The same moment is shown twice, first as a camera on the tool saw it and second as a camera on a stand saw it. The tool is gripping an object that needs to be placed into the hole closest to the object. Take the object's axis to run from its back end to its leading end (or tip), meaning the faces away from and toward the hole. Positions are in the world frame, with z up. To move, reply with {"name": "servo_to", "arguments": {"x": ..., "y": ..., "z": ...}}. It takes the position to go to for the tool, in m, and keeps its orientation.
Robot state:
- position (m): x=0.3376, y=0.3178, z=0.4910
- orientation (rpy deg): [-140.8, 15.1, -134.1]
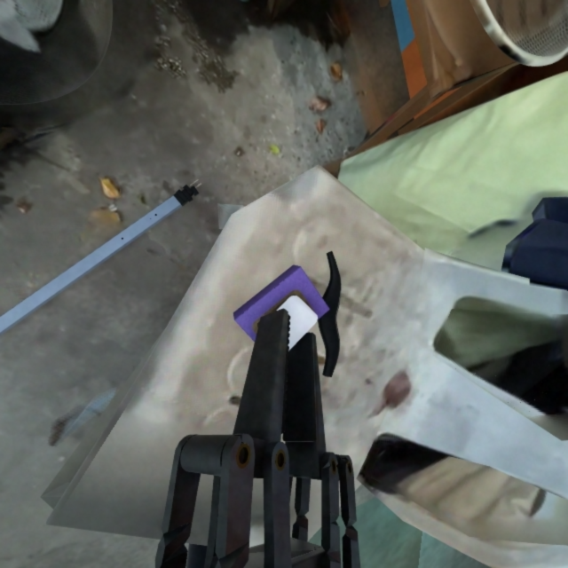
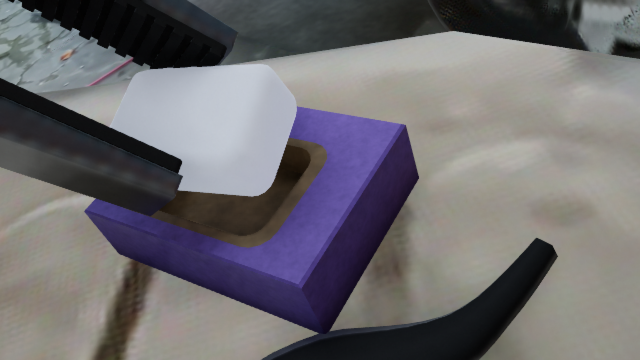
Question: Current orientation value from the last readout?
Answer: [-140.8, 15.1, -134.1]
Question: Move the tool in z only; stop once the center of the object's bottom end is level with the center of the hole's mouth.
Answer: {"name": "servo_to", "arguments": {"x": 0.3376, "y": 0.3178, "z": 0.4851}}
